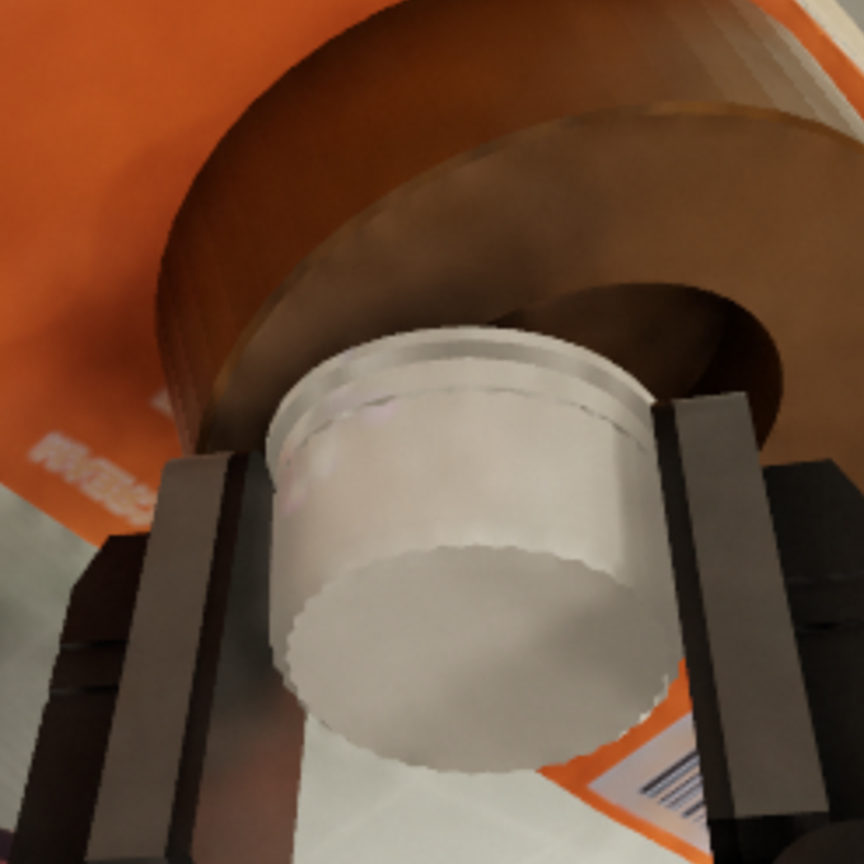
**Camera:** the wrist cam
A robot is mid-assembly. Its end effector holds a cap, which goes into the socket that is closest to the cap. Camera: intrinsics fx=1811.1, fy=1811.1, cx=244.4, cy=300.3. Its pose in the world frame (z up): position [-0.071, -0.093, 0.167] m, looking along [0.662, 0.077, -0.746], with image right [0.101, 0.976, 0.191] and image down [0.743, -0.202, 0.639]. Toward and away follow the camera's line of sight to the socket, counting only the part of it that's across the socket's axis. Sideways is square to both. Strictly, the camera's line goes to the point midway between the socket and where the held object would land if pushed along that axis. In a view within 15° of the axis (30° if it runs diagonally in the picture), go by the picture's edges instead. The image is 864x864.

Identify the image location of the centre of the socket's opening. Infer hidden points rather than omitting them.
(582, 435)
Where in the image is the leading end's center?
(468, 467)
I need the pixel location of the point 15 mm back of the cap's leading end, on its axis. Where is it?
(470, 619)
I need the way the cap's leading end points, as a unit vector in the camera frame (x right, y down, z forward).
[0.08, -0.65, 0.75]
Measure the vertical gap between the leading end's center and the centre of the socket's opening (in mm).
5 mm
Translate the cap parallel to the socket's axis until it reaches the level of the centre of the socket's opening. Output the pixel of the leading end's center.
(451, 424)
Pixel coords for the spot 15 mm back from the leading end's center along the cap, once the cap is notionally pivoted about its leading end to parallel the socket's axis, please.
(527, 615)
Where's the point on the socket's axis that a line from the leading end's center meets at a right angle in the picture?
(602, 477)
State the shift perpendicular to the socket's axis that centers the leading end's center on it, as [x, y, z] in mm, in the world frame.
[4.5, 11.0, 0.0]
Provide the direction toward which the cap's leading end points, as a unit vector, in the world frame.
[0.02, 0.27, -0.96]
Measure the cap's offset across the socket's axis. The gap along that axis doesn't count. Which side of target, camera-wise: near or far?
Near.
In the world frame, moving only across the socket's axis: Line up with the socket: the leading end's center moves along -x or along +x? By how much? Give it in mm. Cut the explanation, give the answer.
+x, 4 mm
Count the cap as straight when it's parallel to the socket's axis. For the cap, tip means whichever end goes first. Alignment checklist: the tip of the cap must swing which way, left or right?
left
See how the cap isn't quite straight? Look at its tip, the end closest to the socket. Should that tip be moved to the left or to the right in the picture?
Left
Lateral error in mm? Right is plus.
-9 mm
